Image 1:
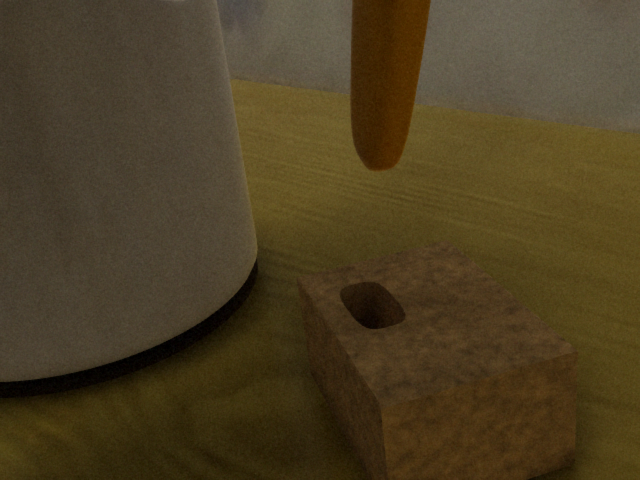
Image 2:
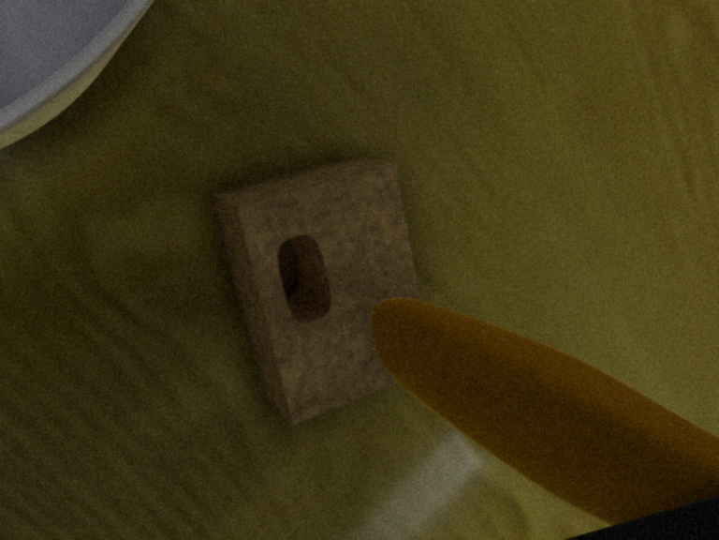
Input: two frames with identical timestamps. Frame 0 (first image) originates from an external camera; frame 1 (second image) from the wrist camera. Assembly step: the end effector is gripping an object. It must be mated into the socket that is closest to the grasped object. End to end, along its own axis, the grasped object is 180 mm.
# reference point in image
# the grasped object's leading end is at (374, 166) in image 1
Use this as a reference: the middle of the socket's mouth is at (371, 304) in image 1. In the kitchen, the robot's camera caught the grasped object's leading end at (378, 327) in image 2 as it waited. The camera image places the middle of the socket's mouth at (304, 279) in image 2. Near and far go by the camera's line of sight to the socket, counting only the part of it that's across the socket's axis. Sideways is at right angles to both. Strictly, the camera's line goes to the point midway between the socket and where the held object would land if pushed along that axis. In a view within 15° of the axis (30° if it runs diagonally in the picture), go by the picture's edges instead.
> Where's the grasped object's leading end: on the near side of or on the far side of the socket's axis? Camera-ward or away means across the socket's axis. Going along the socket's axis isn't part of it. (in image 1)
Near side
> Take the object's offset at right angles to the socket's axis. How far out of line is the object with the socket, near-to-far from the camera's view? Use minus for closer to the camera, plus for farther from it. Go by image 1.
-3 mm
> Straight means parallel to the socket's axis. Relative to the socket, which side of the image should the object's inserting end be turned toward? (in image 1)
Right
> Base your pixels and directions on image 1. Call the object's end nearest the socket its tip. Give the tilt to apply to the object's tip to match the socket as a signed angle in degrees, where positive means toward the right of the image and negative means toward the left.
+9.8°
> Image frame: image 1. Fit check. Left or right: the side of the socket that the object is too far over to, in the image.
Right
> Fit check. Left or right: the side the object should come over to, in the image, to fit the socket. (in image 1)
Left
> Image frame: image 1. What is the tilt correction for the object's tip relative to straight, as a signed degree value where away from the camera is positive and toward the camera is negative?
-2.9°
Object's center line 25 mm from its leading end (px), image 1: (385, 49)
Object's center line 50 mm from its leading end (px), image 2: (579, 435)
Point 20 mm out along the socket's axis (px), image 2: (335, 298)
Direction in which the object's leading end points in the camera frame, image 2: [-0.55, -0.24, 0.80]
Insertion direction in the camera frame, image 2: [-0.41, -0.19, 0.89]
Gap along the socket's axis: 35 mm
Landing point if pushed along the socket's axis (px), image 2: (317, 289)
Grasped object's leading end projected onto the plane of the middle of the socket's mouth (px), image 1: (387, 308)
